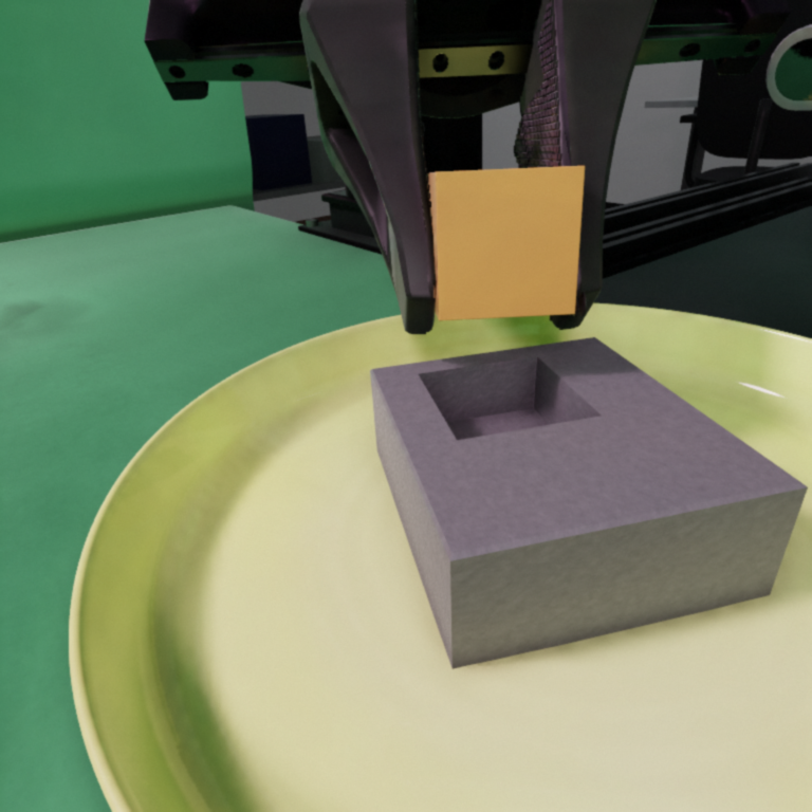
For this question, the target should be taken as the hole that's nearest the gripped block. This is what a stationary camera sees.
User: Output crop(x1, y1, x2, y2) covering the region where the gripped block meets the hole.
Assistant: crop(330, 60, 730, 460)
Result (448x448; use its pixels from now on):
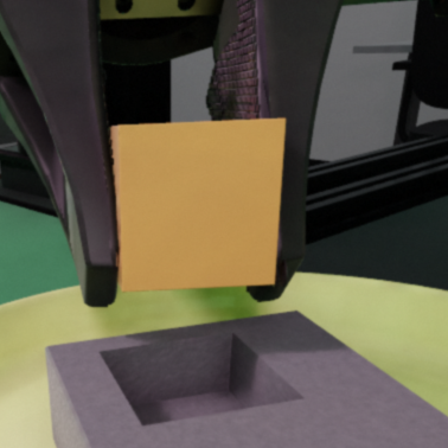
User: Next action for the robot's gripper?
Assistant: Tilt the gripped block's tail end 7° nearer to the camera, pivoting on its bottom. Roll it 10° anticlockwise, as seen from its tail end. Move the gripped block 2.4 mm to the right and 18.5 mm nearer to the camera. Then slide it straight in.
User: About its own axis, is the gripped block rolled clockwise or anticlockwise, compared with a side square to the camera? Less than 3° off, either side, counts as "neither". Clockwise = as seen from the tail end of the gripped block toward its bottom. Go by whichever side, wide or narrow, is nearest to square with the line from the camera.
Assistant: anticlockwise
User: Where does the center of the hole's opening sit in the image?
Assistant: x=193, y=373
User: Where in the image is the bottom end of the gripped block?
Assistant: x=184, y=273
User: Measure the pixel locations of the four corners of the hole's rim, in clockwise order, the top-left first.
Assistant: x=98, y=351, x=232, y=332, x=304, y=398, x=142, y=425
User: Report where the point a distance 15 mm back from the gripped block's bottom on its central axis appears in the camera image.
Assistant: x=185, y=200
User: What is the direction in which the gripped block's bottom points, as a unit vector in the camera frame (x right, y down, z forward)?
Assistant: [0.04, 0.93, 0.36]
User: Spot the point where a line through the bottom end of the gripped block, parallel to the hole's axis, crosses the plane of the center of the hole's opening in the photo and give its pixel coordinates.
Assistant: x=182, y=334
